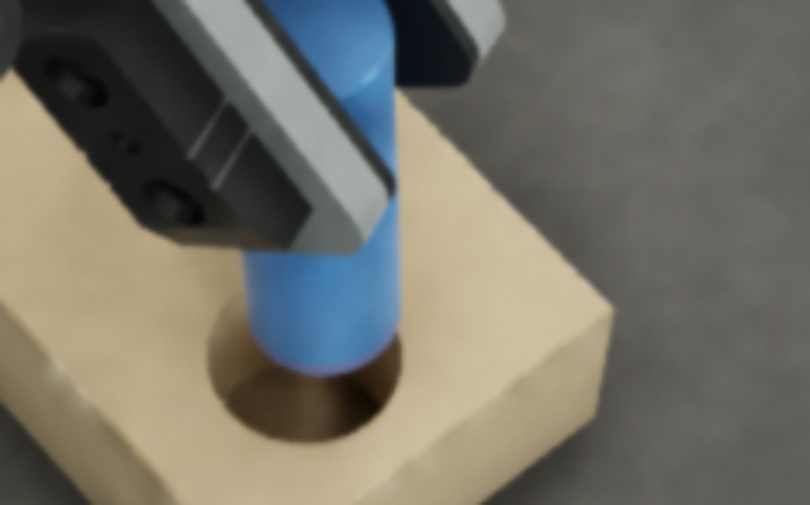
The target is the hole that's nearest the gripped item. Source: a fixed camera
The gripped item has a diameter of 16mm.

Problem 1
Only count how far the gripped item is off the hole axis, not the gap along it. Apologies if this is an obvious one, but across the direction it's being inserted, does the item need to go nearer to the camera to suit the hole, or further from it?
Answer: nearer
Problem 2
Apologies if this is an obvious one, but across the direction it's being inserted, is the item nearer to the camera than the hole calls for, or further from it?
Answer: further
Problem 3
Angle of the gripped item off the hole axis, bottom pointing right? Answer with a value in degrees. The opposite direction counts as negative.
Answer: 3
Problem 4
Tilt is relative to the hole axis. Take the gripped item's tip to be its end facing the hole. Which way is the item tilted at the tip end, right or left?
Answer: Right
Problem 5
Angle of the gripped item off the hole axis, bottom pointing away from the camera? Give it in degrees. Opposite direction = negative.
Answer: -2
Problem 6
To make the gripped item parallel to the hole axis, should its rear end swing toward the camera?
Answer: Yes
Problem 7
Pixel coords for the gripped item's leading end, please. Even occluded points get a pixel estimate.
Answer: (324, 311)
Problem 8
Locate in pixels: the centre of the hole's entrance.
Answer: (304, 356)
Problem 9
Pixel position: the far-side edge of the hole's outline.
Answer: (308, 270)
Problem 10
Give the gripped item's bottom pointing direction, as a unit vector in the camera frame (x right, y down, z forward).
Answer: [0.04, 0.55, 0.83]
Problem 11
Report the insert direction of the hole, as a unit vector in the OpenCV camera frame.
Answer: [-0.01, 0.52, 0.86]
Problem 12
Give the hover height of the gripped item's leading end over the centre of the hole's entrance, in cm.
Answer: 0.27 cm
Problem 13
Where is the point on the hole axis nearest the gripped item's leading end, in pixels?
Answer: (304, 343)
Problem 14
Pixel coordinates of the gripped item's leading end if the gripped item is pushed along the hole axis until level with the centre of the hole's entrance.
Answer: (323, 323)
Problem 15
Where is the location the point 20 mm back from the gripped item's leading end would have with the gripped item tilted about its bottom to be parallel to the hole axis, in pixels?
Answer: (328, 212)
